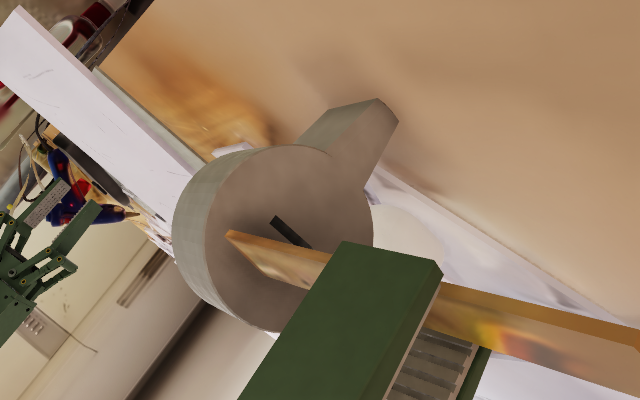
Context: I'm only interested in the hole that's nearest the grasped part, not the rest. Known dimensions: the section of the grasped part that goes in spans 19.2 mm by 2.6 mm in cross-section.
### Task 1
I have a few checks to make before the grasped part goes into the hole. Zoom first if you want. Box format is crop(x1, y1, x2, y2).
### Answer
crop(40, 80, 320, 360)
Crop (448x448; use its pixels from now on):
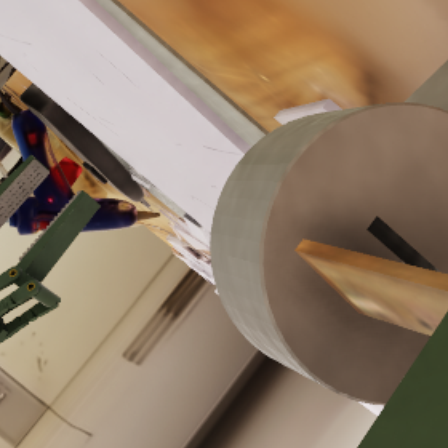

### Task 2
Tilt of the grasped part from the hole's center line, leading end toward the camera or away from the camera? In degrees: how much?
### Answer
19° toward

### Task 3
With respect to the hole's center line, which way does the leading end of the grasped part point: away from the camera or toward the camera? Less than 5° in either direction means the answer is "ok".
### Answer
toward
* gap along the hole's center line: 12.7 mm
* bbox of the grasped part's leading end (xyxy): [294, 238, 362, 311]
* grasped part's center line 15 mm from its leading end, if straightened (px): [364, 285]
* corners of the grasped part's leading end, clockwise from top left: [303, 238], [362, 300], [355, 311], [294, 250]
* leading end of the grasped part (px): [329, 276]

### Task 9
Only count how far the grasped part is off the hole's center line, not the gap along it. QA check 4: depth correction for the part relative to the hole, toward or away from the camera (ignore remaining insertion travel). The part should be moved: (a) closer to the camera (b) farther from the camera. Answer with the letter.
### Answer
b
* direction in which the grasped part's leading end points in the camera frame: [-0.72, -0.12, 0.69]
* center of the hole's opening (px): [407, 254]
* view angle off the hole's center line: 26°

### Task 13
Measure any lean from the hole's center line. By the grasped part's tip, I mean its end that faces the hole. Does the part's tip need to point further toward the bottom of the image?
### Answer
Yes

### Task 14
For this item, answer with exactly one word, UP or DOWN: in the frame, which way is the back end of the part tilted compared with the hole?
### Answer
DOWN
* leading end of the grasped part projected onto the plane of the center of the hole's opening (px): [305, 269]
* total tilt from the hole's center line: 19°
